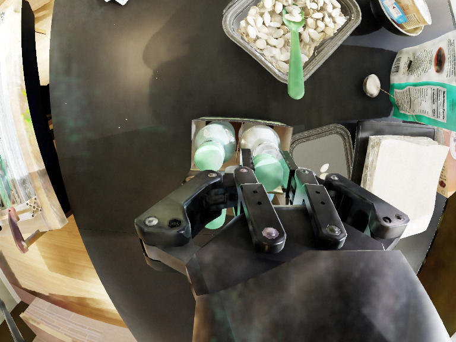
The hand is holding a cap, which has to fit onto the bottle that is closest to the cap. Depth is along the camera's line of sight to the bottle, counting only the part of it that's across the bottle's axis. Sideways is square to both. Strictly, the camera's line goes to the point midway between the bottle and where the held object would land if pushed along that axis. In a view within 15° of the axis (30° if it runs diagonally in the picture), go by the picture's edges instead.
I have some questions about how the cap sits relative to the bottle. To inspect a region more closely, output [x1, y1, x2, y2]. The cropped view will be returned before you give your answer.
[200, 120, 300, 220]
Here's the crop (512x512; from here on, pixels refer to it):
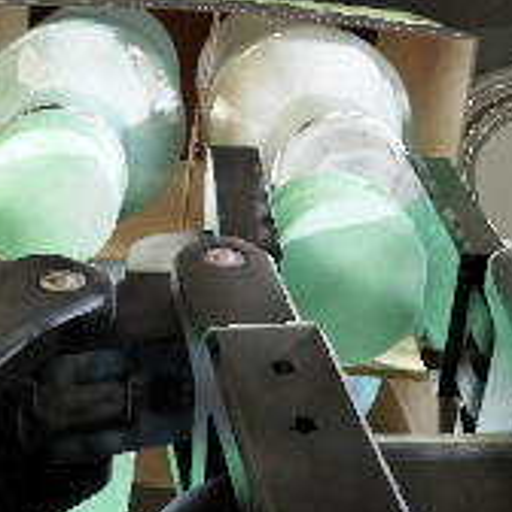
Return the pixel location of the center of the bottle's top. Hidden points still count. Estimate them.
[358, 206]
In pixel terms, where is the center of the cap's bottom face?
[324, 249]
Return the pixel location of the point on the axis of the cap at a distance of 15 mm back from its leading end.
[341, 277]
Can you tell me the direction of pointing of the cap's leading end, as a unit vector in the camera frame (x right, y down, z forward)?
[0.00, -0.28, 0.96]
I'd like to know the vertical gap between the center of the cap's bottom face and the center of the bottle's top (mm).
16 mm
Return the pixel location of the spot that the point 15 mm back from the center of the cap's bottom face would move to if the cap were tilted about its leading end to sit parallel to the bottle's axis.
[338, 279]
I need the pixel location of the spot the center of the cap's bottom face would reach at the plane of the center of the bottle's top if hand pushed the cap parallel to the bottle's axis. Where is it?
[311, 221]
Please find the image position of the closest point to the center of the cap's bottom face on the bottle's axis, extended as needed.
[375, 233]
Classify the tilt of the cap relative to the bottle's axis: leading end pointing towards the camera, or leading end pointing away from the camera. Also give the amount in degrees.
Away, 0.7 deg
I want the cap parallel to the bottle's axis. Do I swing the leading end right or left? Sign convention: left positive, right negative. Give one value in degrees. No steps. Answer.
-1.8
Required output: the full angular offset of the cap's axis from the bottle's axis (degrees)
2.0 deg
